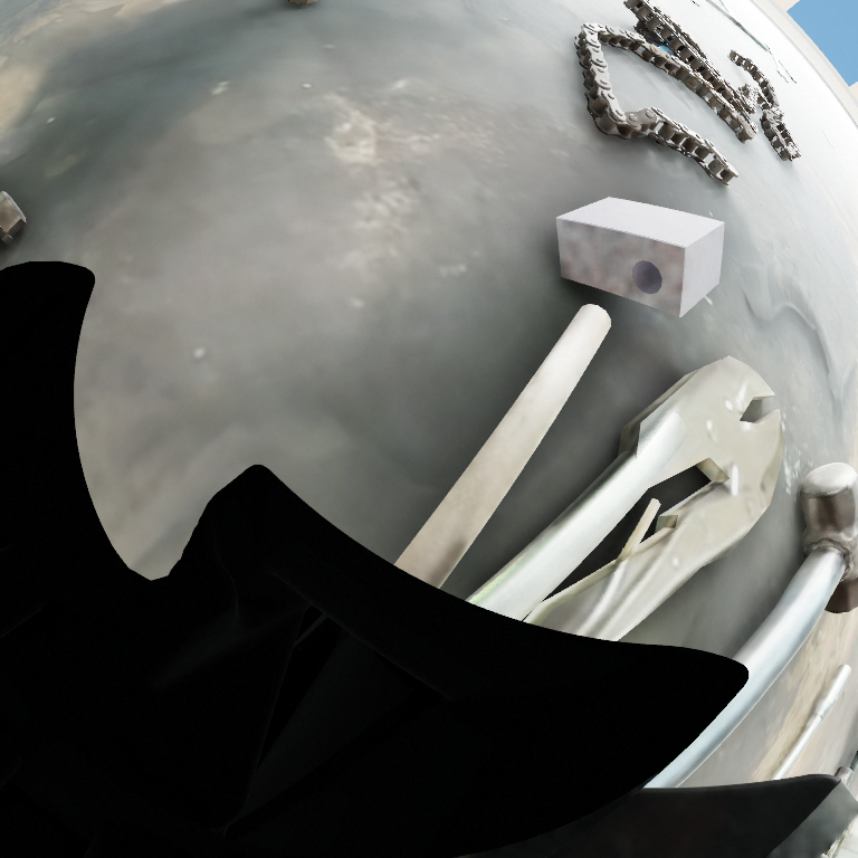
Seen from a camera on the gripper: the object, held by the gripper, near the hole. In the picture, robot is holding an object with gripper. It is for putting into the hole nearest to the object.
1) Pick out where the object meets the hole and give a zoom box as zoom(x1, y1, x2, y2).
zoom(430, 180, 680, 430)
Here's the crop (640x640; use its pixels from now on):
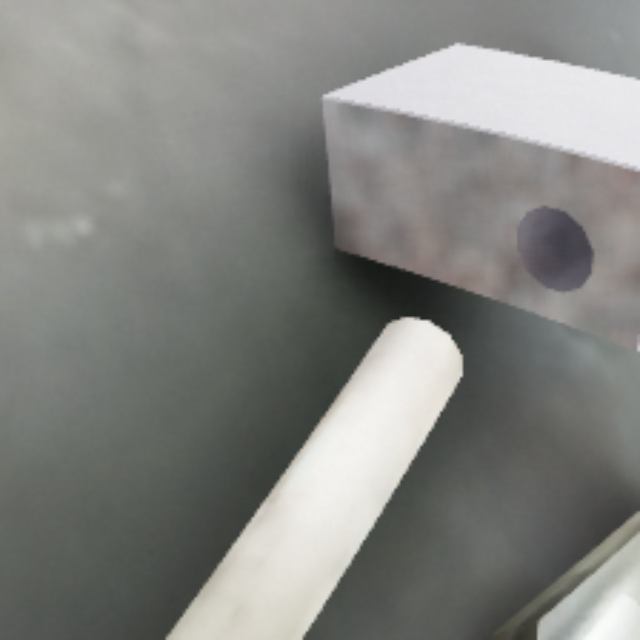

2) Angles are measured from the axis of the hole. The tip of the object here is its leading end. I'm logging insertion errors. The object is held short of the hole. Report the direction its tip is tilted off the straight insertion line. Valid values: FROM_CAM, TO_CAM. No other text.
FROM_CAM

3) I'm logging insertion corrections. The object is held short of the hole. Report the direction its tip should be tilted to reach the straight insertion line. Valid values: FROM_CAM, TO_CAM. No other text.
TO_CAM

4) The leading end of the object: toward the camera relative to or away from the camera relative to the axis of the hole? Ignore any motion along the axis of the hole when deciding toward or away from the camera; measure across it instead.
away

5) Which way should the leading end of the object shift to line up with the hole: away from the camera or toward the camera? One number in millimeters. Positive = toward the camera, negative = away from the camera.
+4.1

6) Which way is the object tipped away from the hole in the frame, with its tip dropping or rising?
rising

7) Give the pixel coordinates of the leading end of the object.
[424, 349]

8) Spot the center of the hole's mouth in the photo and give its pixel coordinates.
[554, 249]

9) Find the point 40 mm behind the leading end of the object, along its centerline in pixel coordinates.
[259, 603]

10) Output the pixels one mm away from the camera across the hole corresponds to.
6.3

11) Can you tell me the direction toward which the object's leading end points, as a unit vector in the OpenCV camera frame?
[0.59, -0.71, 0.38]

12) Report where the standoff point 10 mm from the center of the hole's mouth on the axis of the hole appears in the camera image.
[513, 276]

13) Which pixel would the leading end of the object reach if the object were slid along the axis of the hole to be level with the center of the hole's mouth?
[538, 271]

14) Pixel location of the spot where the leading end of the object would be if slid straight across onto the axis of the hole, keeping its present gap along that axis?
[440, 325]

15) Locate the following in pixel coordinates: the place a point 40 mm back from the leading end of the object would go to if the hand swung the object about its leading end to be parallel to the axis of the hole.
[169, 523]
